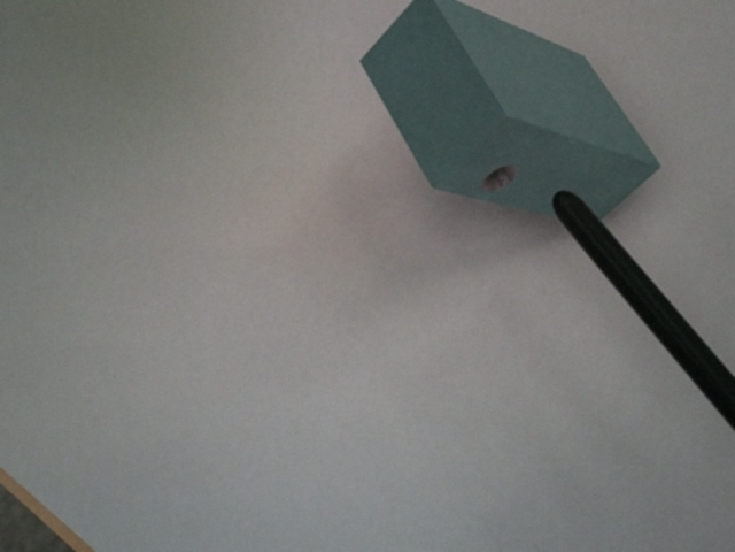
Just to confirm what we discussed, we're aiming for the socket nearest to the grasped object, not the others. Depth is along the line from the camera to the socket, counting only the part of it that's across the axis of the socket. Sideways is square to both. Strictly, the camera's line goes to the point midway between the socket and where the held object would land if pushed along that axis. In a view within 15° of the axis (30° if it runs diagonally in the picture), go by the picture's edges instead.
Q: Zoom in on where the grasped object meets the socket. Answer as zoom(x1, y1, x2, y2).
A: zoom(390, 80, 620, 310)
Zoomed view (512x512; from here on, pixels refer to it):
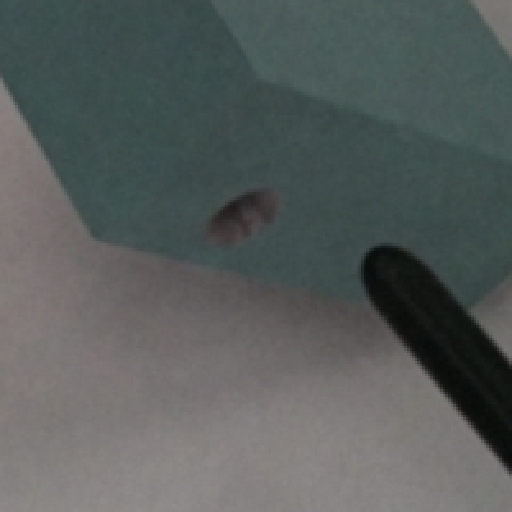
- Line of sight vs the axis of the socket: 61 deg
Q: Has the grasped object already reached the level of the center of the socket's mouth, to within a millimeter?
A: No
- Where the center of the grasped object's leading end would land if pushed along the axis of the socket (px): (320, 174)
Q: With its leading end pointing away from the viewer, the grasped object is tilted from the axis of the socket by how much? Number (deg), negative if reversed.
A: 2
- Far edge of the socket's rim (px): (254, 233)
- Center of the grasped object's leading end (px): (370, 251)
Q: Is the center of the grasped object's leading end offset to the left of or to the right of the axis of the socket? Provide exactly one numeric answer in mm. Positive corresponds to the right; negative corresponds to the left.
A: 9.6
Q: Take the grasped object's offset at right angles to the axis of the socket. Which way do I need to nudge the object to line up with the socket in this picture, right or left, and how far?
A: Left, 9.6 mm
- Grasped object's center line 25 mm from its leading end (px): (509, 416)
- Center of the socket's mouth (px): (243, 217)
